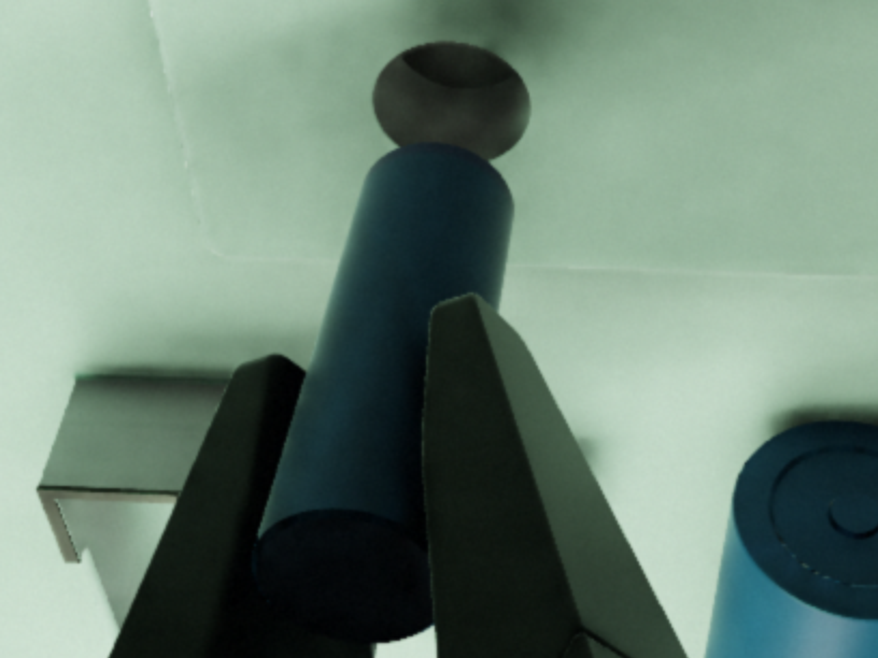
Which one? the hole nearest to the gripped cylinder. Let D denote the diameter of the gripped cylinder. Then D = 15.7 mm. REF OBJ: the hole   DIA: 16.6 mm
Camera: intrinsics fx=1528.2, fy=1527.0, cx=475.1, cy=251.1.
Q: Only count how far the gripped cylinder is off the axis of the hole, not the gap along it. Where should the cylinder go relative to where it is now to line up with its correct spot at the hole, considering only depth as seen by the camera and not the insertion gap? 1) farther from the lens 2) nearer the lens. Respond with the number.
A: 2

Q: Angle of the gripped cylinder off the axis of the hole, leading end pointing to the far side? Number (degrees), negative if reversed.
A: 5.6

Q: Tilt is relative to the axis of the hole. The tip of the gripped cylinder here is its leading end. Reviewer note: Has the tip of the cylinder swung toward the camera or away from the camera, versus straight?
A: The tip has swung 5.6° away from the camera.

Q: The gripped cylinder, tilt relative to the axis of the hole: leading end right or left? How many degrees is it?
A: right, 2.7°

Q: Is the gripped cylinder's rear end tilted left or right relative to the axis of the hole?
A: left

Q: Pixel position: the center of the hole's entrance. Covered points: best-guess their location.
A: (451, 106)

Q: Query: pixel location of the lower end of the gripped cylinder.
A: (437, 203)

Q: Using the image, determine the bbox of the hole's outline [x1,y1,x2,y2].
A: [373, 42, 529, 164]

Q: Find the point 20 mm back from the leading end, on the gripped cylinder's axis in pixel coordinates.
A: (408, 333)

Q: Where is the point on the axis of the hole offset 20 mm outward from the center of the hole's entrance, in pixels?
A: (432, 235)

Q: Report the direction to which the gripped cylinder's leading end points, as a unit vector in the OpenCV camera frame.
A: [0.12, -0.62, 0.78]

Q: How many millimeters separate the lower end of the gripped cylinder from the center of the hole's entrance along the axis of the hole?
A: 13.4 mm

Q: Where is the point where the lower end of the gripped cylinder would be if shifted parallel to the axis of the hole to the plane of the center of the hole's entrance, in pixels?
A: (450, 119)

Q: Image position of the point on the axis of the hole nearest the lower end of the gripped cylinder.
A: (439, 190)

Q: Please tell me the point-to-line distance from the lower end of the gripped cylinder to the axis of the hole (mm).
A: 1.9 mm
